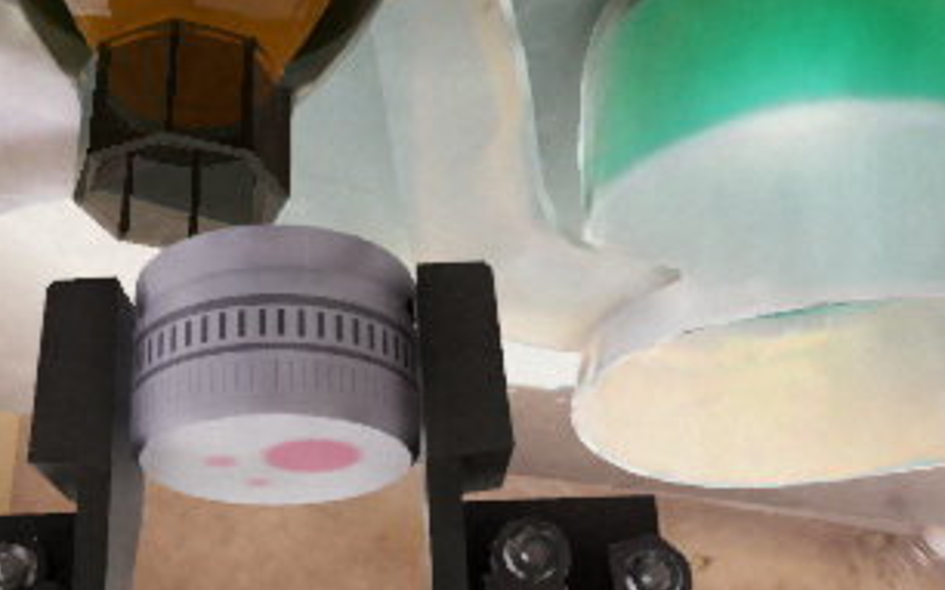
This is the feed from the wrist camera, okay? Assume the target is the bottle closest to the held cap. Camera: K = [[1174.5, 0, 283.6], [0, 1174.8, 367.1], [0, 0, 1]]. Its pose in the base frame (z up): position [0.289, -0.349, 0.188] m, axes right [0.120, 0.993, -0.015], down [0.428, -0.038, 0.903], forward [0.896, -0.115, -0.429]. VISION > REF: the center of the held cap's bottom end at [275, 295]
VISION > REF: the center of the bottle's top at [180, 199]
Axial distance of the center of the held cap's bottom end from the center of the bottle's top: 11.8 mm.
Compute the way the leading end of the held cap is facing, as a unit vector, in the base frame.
[-0.03, -0.02, -1.00]
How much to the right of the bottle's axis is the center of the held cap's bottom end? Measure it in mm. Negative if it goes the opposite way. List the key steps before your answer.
Leading end at [275, 295], bottle at [180, 199]
Gap along the axis ≈ 11.8 mm
Pushed straight on, it lands at [277, 200]
Its miss has a component of 96.1 px to the right
Scale that way ≈ 9.24 px/mm
Offset = 96.1 / 9.24 = 10.4 mm
Answer: 10.4
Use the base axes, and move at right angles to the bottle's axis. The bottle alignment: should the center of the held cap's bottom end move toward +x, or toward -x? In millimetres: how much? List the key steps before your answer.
Move to the right ≈ -10.4 mm, along [0.18, 0.98, 0.00]
Move further from the camera ≈ 0.8 mm, along [0.98, -0.18, 0.00]
x: -10.4 × 0.18 + 0.8 × 0.98 = -1.1 mm
Answer: -x, 1.1 mm
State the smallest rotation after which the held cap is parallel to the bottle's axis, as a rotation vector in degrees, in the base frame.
[1, -2, 0]
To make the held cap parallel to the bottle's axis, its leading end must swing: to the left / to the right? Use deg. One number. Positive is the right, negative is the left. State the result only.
1
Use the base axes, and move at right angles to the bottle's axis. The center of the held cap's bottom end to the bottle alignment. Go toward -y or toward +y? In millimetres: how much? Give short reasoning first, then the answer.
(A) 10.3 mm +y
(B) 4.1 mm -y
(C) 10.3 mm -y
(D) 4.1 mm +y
Move to the right ≈ -10.4 mm, along [0.18, 0.98, 0.00]
Move further from the camera ≈ 0.8 mm, along [0.98, -0.18, 0.00]
y: -10.4 × 0.98 + 0.8 × -0.18 = -10.3 mm
Answer: C
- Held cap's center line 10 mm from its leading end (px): [275, 384]
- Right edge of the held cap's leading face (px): [413, 299]
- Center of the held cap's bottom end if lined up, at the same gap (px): [174, 295]
